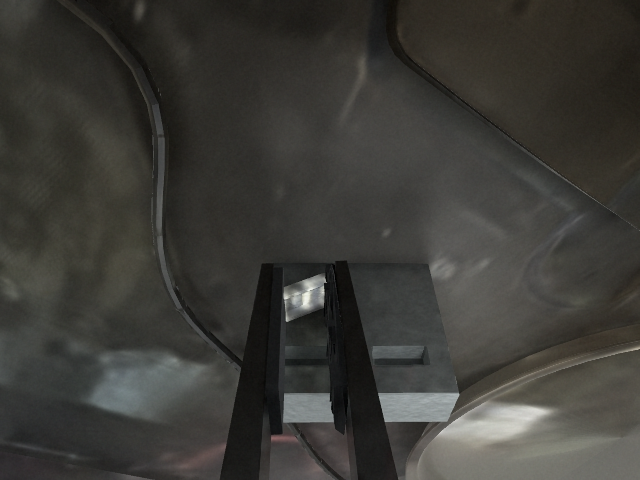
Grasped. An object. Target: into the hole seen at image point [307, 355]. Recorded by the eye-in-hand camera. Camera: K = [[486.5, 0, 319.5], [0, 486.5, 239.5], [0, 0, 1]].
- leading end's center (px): [305, 310]
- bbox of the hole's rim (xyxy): [278, 345, 336, 365]
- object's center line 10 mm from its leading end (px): [305, 290]
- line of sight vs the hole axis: 32.2°
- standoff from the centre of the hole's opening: 9.2 mm
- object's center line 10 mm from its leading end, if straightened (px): [306, 290]
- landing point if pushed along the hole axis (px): [305, 326]

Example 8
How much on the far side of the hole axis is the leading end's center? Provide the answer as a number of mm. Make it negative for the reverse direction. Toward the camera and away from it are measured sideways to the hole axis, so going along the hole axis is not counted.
11.6

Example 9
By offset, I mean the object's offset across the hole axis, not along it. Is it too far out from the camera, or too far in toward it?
Too far out from the camera, 11.6 mm.

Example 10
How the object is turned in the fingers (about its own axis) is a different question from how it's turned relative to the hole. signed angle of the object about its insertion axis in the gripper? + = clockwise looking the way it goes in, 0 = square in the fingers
-23.3°

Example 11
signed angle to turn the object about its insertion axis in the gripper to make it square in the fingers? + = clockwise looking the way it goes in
+23.3°

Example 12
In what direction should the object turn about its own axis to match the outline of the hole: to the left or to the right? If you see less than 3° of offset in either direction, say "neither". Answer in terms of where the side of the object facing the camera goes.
left

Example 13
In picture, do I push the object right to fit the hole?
Yes

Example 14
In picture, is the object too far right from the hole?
No
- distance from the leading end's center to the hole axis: 11.6 mm
